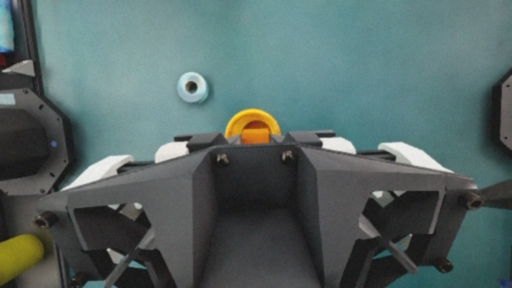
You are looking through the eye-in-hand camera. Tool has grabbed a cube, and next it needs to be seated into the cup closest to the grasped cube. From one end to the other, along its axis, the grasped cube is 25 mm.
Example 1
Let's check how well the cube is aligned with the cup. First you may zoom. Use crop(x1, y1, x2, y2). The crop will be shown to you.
crop(200, 60, 310, 170)
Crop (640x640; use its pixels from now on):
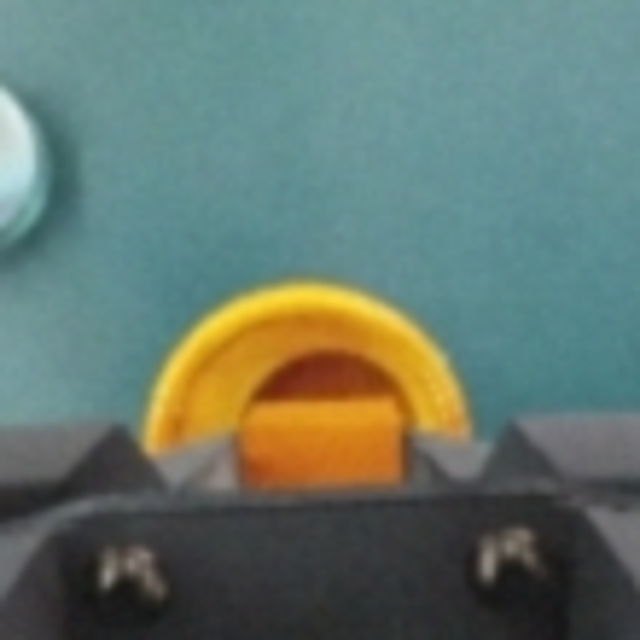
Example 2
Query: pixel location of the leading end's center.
(325, 470)
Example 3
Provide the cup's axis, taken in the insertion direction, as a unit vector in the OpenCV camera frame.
[0.08, -0.07, 0.99]
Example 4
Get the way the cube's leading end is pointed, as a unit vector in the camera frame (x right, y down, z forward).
[0.02, -0.21, 0.98]
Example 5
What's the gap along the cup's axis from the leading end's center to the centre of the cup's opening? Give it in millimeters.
Hard to tell when looking along the axis: about 0 to 8 mm. A look from the side would help.
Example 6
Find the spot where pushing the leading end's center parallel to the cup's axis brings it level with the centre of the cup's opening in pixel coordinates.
(327, 469)
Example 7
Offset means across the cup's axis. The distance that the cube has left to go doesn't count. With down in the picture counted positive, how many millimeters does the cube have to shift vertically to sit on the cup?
-2.8 mm
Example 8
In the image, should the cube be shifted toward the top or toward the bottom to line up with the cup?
Toward the top
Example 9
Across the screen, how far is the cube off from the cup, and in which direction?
4.2 mm to the right
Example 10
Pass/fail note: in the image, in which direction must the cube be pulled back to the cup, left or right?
Left
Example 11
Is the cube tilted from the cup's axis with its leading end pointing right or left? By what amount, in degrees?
3.5 degrees left
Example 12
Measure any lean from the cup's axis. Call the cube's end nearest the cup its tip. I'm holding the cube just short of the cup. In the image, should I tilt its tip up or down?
Down
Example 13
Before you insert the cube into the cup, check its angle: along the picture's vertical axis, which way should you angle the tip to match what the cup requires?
Down
